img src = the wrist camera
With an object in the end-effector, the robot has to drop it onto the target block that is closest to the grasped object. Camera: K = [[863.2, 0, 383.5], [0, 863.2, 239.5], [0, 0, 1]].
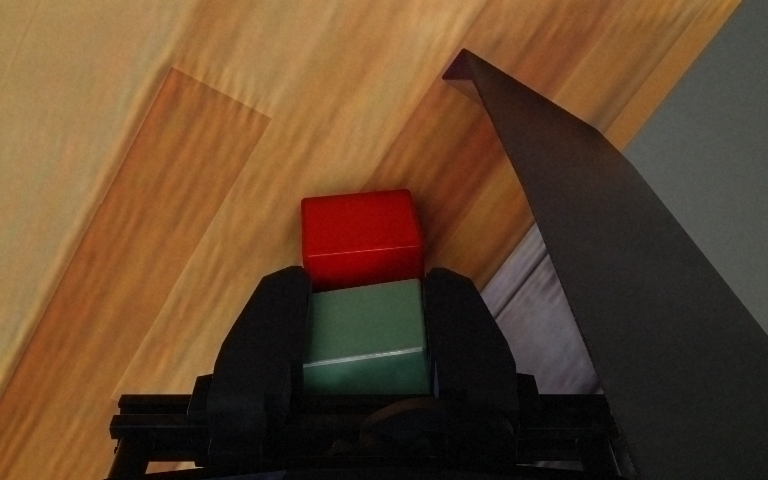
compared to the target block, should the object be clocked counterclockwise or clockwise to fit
clockwise
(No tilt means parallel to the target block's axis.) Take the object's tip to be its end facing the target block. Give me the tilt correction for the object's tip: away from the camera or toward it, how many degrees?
Toward the camera, 3°
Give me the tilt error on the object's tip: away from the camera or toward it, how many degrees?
Away from the camera, 3°
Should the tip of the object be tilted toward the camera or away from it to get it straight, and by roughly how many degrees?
Toward the camera, 3°
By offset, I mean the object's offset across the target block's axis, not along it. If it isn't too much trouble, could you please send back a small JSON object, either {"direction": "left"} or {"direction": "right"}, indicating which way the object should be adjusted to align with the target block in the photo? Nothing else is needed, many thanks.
{"direction": "right"}
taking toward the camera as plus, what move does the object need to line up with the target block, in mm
+4 mm
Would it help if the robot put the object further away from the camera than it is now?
No
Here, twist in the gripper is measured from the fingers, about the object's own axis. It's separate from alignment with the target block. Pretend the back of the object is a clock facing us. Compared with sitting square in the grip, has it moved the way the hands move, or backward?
It has moved backward, 9°.
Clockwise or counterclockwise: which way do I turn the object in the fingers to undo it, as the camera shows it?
clockwise
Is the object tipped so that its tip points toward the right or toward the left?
Its tip points toward the right.
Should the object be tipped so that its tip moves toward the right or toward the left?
Its tip should move toward the left.
